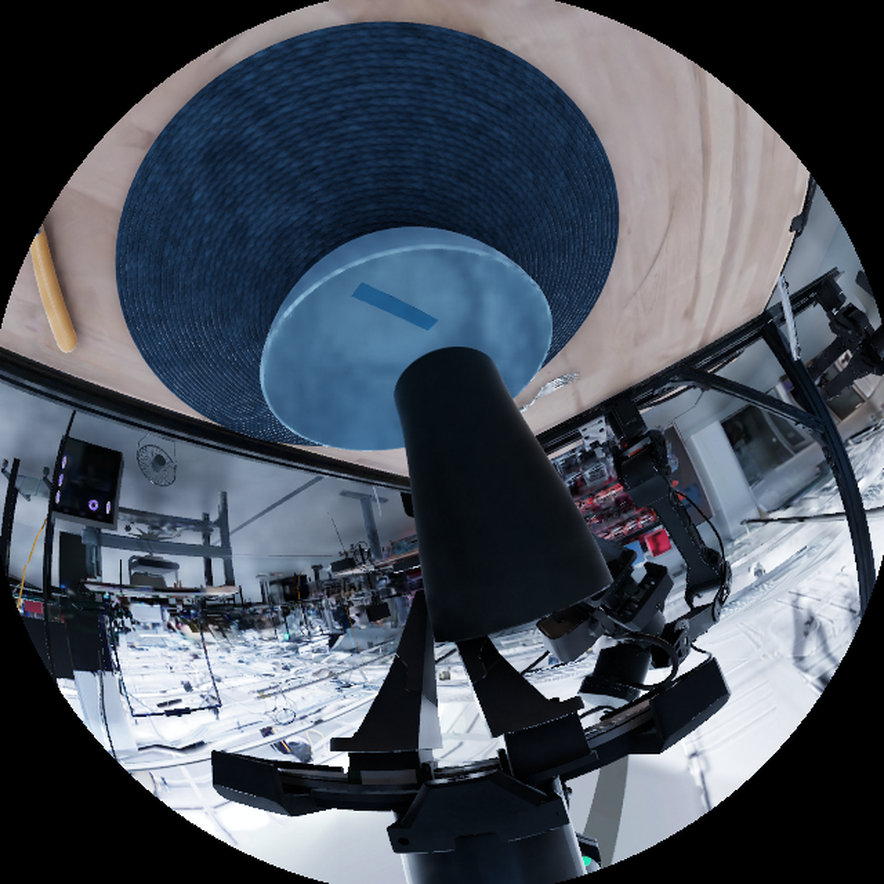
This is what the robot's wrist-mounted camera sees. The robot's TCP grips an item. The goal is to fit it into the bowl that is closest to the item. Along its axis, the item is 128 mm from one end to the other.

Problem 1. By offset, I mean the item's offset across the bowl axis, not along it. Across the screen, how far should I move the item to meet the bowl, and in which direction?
16.0 mm to the left
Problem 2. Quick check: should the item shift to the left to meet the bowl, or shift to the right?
It should shift to the left.
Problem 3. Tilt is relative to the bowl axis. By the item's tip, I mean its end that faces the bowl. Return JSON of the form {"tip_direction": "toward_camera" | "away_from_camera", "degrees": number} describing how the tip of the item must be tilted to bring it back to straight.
{"tip_direction": "toward_camera", "degrees": 7}
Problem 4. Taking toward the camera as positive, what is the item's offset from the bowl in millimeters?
-6.8 mm
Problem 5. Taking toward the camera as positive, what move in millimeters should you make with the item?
6.8 mm
